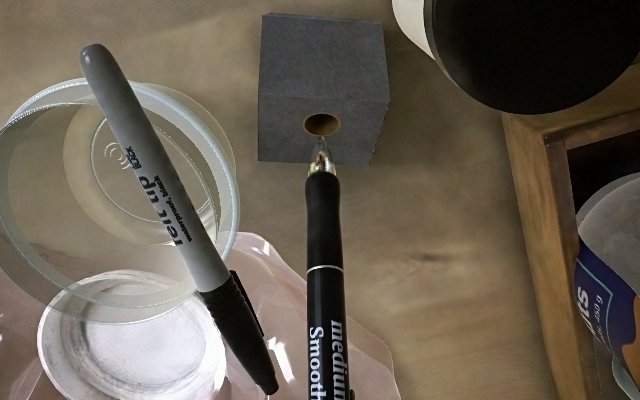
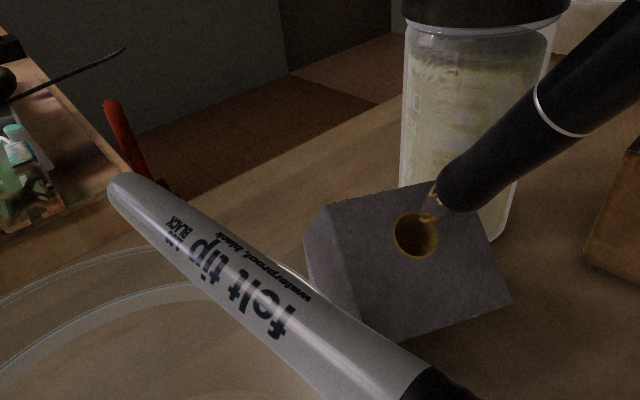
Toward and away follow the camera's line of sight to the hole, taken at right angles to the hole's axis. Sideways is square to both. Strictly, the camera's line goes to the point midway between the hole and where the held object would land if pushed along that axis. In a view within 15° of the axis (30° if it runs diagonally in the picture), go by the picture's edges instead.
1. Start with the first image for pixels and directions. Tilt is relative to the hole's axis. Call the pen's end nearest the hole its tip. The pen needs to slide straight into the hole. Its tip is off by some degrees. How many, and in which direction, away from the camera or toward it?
4 degrees, away from the camera.
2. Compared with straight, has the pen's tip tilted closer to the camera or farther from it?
Farther from the camera.
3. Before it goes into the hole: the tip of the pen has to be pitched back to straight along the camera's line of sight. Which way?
Toward the lens
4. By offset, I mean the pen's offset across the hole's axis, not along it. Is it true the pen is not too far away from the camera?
Yes
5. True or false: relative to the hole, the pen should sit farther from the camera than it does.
True
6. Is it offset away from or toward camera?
Toward
